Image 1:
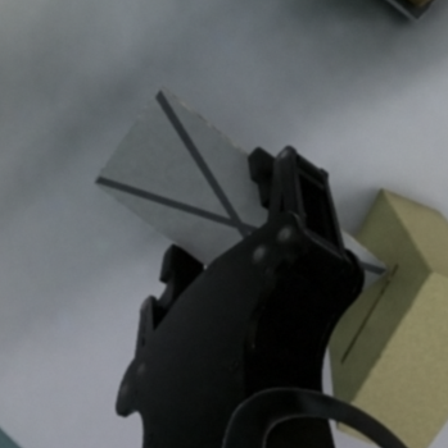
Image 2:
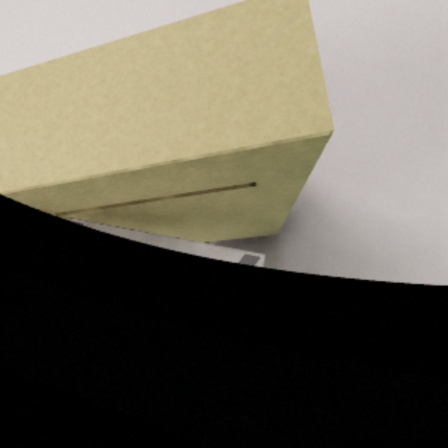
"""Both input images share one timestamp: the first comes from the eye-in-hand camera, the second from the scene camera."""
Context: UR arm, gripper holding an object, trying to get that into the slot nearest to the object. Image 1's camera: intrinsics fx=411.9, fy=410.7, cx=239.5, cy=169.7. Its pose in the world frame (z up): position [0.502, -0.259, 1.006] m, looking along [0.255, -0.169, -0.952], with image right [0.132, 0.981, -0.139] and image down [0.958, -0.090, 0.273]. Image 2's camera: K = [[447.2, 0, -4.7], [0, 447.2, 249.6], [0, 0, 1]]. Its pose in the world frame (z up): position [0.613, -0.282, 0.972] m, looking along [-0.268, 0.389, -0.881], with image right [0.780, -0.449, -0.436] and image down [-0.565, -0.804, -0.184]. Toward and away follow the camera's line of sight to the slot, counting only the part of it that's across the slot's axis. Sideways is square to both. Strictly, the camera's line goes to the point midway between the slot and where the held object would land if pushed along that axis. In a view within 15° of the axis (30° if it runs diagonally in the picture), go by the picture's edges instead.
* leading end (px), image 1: (345, 305)
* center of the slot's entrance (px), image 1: (368, 316)
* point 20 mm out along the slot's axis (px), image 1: (327, 299)
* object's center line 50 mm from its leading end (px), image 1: (262, 241)
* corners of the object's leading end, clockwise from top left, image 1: (305, 336), (389, 266), (390, 269), (305, 340)
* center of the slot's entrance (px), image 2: (147, 200)
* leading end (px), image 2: (159, 235)
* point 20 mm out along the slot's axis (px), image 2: (154, 267)
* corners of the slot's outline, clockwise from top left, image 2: (53, 213), (258, 181), (257, 185), (57, 216)
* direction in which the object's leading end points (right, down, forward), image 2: [0.28, -0.95, 0.13]
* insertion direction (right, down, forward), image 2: [-0.02, -0.98, 0.21]
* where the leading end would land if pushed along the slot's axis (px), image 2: (156, 203)
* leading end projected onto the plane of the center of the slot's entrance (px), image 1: (364, 313)

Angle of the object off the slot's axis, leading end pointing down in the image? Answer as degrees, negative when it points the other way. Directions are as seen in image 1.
14

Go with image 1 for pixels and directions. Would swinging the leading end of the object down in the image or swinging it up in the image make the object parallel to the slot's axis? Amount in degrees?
up, 14°

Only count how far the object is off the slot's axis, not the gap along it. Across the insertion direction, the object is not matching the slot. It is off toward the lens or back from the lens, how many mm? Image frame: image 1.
Back from the lens, 4.9 mm.

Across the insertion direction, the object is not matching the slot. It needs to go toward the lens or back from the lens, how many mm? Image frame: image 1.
Toward the lens, 4.9 mm.

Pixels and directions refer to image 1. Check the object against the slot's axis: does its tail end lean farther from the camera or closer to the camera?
closer

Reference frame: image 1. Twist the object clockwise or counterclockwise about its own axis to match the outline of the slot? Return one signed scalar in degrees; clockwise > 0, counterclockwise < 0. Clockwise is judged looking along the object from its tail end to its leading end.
-5

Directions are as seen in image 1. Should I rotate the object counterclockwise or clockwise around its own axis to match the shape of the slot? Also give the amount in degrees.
counterclockwise, 5°

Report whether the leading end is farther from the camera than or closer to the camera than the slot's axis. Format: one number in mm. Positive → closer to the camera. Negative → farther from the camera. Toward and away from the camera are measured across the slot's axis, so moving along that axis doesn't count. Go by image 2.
-4.4

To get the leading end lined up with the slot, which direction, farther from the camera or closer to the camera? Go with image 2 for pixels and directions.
closer
